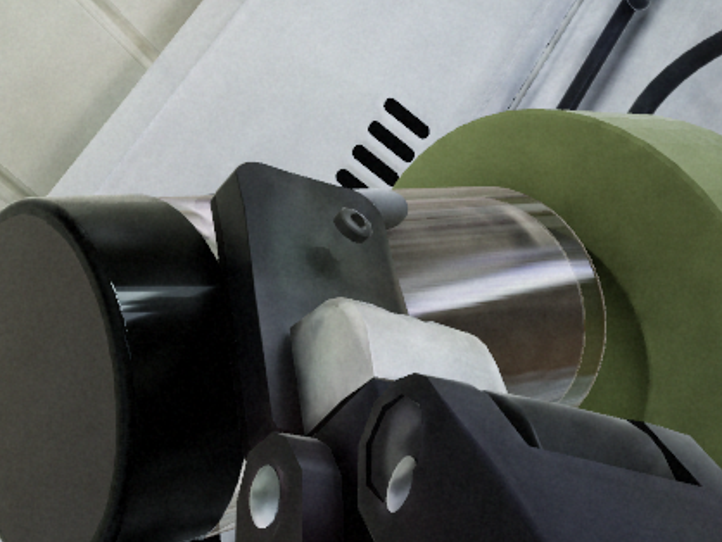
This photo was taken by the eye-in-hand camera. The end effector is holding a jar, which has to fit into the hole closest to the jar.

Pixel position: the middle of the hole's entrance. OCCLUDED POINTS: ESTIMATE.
(526, 353)

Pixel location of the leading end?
(500, 308)

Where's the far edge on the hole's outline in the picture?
(430, 369)

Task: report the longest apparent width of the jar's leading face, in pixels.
247

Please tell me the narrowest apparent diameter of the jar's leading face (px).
196

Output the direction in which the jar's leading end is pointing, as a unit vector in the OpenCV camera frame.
[0.77, 0.01, 0.64]

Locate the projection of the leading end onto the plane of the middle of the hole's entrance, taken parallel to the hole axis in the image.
(535, 302)

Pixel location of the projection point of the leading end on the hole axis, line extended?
(491, 361)

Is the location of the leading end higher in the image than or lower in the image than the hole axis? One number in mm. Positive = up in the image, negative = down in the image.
8.8

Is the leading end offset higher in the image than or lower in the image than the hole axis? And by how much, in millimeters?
8.8 mm higher

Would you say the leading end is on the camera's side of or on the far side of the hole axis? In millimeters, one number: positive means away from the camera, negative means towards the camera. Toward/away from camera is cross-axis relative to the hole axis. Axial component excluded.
-4.8
